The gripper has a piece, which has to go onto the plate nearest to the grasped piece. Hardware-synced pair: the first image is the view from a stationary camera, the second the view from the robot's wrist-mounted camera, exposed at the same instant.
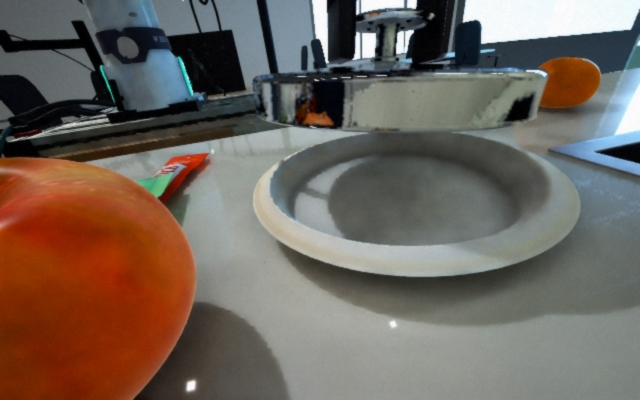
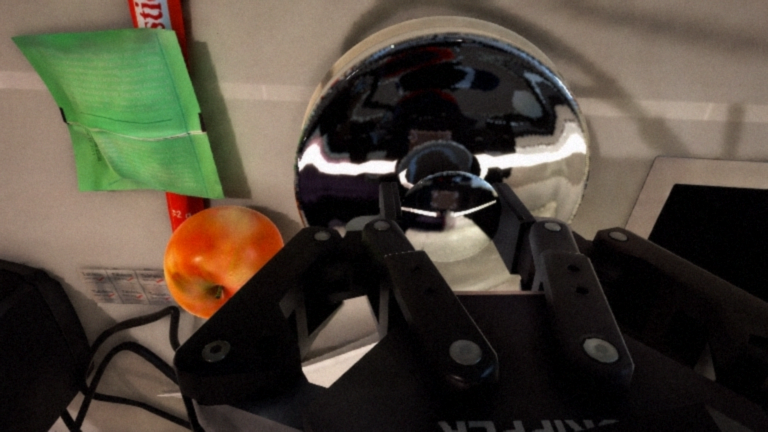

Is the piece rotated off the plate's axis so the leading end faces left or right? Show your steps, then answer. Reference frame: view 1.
Leading end at (380, 111)
30 mm back along its center line: (385, 45)
If it were straight, that would be at (380, 45)
The difference has a component of 4.8 px right
At about 2.18 px/mm, that's 4.8 / 2.18 = 2.2 mm
Its back end leans asin(2.2 / 30) = 4° that way, so its leading end points left
Answer: left

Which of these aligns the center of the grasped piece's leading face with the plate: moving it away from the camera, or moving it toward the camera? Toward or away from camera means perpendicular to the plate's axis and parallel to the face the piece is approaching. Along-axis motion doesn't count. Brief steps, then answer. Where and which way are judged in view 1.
View 1: leading end at (380, 111), plate at (392, 167)
View 2: leading end at (436, 176), plate at (437, 171)
Let g be the gap along the axis, d the offset away from view 1's camera, and s the offset to the right in view 1
s ≈ -7.0 mm
In view 1 it looks 29.7 mm out along the axis: 0.92 g + 0.4 d + 0.01 s = 29.7
In view 2 it looks 2.3 mm out along the axis: 0.45 g - 0.74 d + 0.49 s = 2.3
Solving: g = 28.3 mm, d = 9.4 mm
Answer: toward

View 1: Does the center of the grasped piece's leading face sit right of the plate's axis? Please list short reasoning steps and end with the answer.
Leading end at (380, 111), plate at (392, 167)
Gap along the axis ≈ 28.4 mm
Pushed straight on, it lands at (380, 161)
Its miss has a component of 12.8 px left
Scale that way ≈ 1.81 px/mm
Offset = 12.8 / 1.81 = 7.1 mm
Answer: no

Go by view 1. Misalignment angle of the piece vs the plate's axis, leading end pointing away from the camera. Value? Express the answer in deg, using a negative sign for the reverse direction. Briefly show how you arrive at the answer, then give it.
If it were straight, the piece would be seen about 79° from end-on
It's seen about 84° from end-on
Its back end leans 84 - 79 = 5° away from the camera, so its leading end points toward the camera
Answer: -5
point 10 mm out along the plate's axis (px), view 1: (393, 149)
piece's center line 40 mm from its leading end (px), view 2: (449, 220)
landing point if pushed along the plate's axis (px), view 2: (435, 151)
